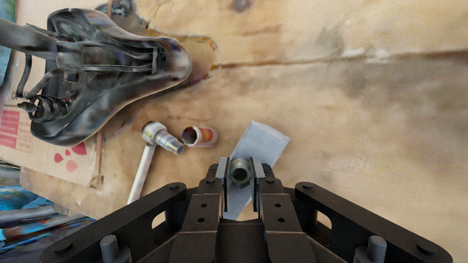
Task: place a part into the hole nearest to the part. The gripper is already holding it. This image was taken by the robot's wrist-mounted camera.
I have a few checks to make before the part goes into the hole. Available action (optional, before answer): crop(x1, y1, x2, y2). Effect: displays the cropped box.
crop(190, 90, 290, 190)
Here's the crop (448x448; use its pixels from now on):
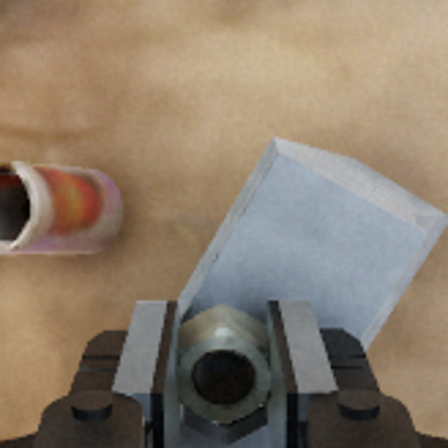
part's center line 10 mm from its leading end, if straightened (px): (223, 372)
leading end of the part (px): (222, 347)
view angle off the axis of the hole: 25°

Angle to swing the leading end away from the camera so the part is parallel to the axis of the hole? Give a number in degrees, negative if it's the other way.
+4

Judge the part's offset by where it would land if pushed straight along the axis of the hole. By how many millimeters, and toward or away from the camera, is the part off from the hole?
10.8 mm toward the camera.
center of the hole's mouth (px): (226, 397)
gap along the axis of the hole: 3.9 mm
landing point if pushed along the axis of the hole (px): (222, 339)
